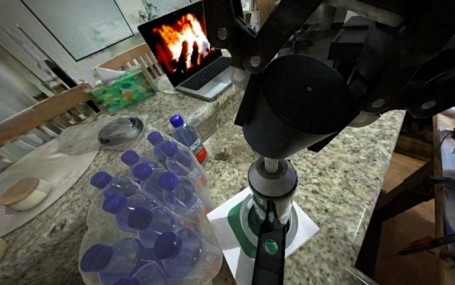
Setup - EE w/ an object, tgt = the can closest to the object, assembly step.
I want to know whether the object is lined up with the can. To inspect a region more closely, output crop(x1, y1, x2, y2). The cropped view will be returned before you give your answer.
crop(220, 80, 320, 180)
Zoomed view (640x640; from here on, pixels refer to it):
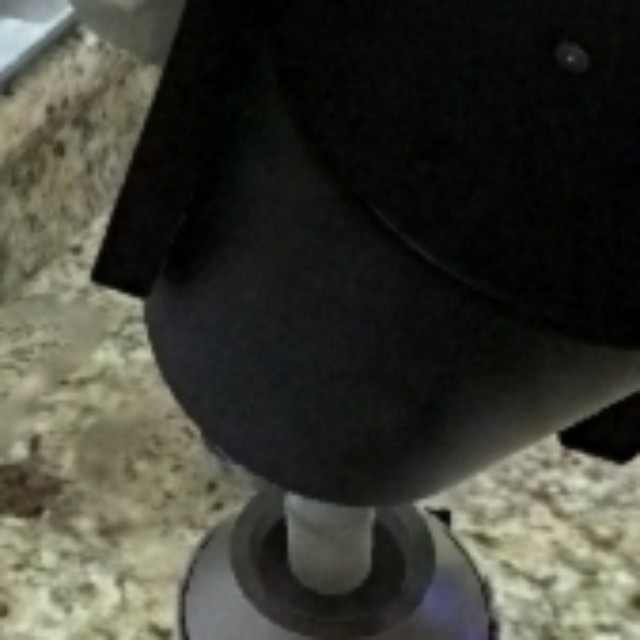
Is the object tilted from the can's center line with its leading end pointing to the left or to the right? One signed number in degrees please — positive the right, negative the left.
-23
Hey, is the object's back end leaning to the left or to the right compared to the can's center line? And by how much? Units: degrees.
23° right
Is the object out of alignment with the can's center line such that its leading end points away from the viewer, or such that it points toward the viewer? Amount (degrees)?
19° away
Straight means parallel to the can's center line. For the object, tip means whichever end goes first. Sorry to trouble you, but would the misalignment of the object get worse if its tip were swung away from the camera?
Yes
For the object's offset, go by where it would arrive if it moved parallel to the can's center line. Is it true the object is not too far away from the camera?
No
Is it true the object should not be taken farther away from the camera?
Yes
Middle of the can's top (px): (328, 495)
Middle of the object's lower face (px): (338, 311)
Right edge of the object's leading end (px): (529, 339)
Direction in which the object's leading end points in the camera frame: [-0.12, 0.35, 0.93]
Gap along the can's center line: 25.5 mm
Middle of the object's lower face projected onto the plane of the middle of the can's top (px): (338, 436)
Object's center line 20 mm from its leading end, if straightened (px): (338, 182)
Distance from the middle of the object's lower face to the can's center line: 10.7 mm
